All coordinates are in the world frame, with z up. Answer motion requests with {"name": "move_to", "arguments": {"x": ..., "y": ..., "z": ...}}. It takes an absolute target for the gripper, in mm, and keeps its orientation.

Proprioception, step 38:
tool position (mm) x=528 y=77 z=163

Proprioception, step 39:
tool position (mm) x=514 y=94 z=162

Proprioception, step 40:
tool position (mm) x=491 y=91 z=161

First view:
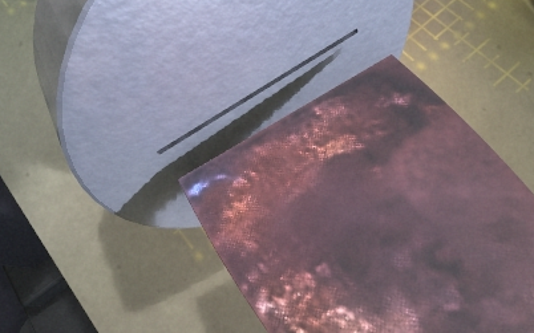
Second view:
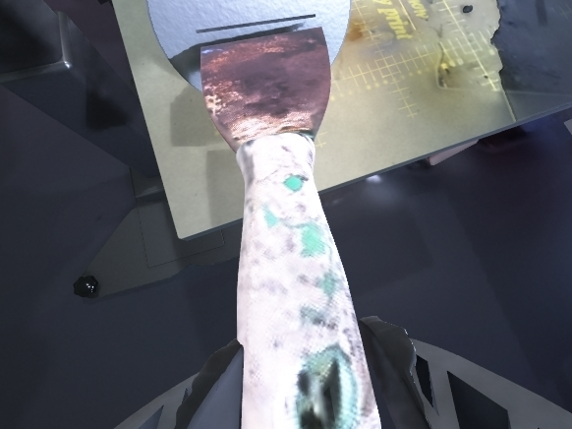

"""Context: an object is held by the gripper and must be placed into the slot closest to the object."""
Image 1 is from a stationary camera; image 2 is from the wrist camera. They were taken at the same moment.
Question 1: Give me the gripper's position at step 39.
x=514 y=94 z=162
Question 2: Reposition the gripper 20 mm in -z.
{"name": "move_to", "arguments": {"x": 491, "y": 91, "z": 141}}
